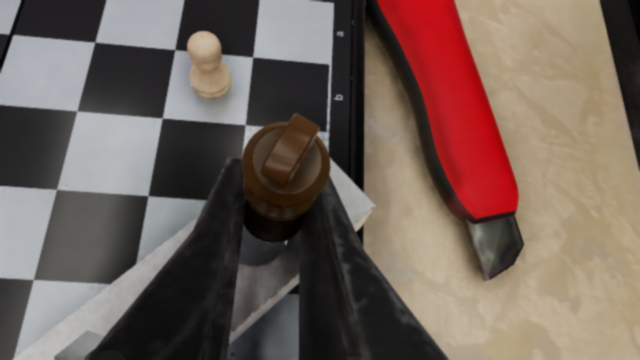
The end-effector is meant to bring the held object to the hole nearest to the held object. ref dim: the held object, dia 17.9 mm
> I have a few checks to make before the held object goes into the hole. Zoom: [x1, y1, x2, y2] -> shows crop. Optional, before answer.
[170, 110, 410, 350]
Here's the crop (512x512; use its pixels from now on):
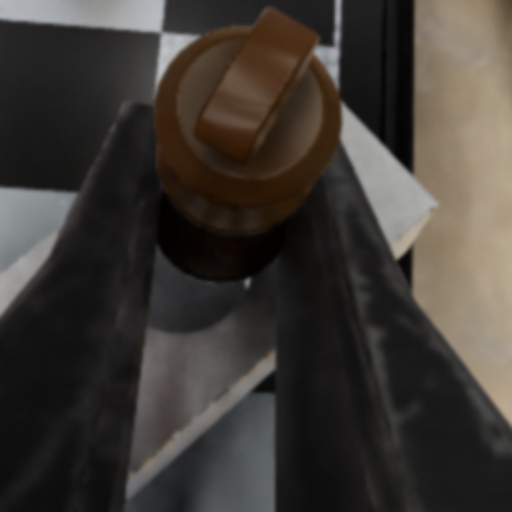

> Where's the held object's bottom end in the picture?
(219, 219)

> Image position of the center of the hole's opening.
(181, 263)

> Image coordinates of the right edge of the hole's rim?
(252, 259)

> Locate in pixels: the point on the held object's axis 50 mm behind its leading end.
(255, 90)

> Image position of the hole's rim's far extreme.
(179, 195)

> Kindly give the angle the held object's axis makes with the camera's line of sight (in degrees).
12.9°

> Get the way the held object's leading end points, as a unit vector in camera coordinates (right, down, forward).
[-0.15, 0.28, 0.95]

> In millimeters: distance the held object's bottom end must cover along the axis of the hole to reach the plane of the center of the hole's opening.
Unclear from nearly end-on: roughly 4 to 20 mm. A look from the side would help.

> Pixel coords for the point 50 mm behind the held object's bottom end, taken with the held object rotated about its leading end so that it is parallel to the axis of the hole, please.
(225, 47)

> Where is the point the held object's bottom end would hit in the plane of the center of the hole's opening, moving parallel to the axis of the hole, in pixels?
(219, 240)

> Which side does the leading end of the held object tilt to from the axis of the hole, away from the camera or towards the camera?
Away

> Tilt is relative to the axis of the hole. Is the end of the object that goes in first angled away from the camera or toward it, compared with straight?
away

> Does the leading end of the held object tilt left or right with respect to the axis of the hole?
Left

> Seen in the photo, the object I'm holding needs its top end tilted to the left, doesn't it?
Yes

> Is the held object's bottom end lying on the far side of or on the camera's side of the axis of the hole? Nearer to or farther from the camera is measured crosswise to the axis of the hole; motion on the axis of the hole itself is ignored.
Far side
